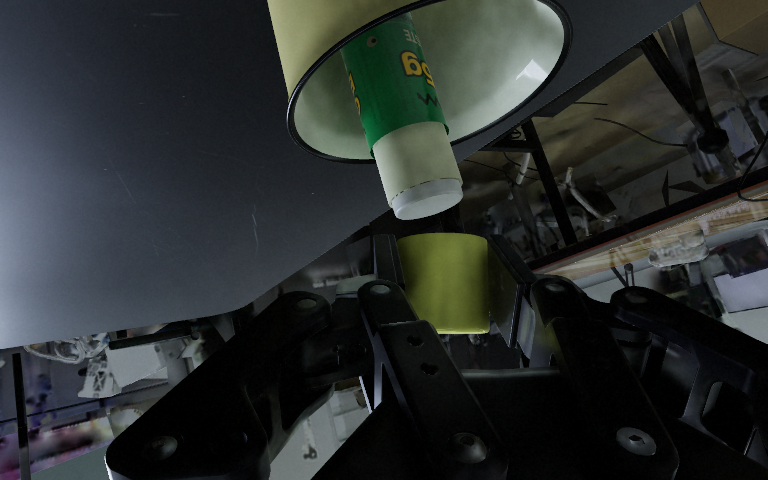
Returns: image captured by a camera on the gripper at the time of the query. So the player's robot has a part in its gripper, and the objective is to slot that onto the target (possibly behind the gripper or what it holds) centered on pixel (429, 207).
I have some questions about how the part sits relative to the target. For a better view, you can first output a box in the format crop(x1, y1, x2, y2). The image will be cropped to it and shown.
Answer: crop(330, 130, 560, 360)
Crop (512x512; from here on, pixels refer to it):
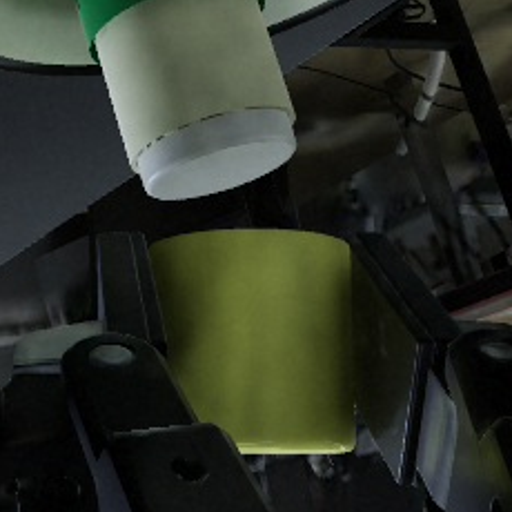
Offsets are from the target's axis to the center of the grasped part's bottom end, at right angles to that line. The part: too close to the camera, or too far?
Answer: Too close
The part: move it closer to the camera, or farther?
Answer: Farther
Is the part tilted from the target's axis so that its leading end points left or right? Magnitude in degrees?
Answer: 16° right
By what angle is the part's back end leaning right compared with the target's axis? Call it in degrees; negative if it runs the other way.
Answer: -16
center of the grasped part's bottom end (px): (247, 250)
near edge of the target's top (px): (215, 150)
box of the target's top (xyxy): [147, 139, 298, 201]
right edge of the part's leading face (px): (349, 247)
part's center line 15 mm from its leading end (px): (248, 349)
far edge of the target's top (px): (227, 191)
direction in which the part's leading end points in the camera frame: [0.01, -0.98, 0.21]
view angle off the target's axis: 75°
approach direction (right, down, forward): [-0.26, -0.94, 0.23]
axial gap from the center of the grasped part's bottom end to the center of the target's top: 14 mm
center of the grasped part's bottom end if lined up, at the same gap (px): (247, 256)
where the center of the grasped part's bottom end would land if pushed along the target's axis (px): (221, 164)
